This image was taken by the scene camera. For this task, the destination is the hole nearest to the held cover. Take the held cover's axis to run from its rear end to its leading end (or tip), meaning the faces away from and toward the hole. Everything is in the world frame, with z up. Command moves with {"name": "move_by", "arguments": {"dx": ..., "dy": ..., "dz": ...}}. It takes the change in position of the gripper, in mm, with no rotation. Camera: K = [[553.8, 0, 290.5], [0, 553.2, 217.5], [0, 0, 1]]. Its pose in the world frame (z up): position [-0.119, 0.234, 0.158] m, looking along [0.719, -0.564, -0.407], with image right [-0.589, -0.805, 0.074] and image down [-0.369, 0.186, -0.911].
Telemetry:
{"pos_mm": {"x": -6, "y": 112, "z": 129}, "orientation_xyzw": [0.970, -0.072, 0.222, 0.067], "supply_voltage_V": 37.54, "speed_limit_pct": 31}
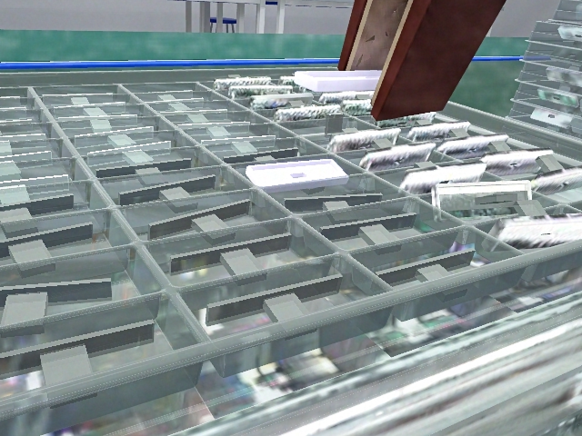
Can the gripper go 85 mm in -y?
{"name": "move_by", "arguments": {"dx": 0, "dy": -85, "dz": 0}}
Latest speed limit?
31%
